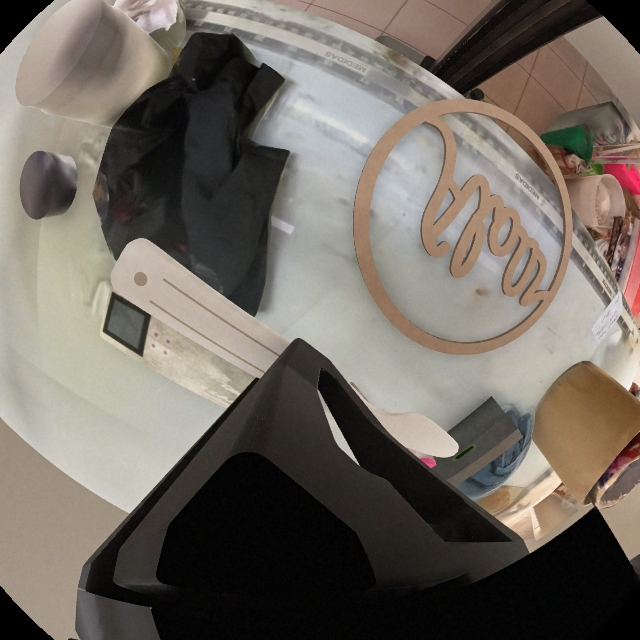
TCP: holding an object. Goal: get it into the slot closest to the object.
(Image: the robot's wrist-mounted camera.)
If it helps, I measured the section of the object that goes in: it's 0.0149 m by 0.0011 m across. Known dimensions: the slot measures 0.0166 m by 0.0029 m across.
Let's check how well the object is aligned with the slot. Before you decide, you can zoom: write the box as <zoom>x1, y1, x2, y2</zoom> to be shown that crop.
<zoom>410, 410, 520, 520</zoom>
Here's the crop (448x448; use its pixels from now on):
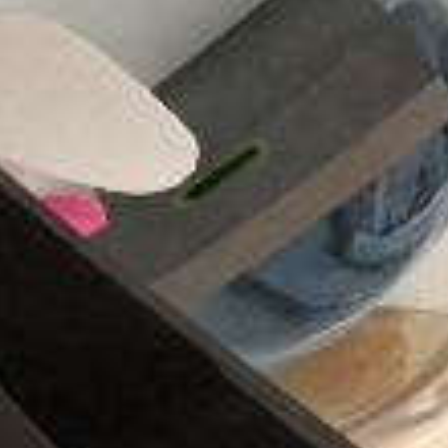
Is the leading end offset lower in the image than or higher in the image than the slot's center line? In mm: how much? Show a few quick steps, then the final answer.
Leading end at [183, 176], slot at [221, 174]
Gap along the axis ≈ 34.4 mm
Pushed straight in, it lands at [247, 213]
Its miss has a component of 46.2 px toward the bottom of the picture
Scale that way ≈ 5.03 px/mm
Offset = 46.2 / 5.03 = 9.2 mm
Answer: Lower, 9.2 mm
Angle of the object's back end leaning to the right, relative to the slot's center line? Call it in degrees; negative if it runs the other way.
-1
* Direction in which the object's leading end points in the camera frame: [0.70, 0.53, 0.49]
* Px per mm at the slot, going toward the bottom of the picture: 5.0
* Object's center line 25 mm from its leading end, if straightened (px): [122, 140]
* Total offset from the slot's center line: 9.6 mm
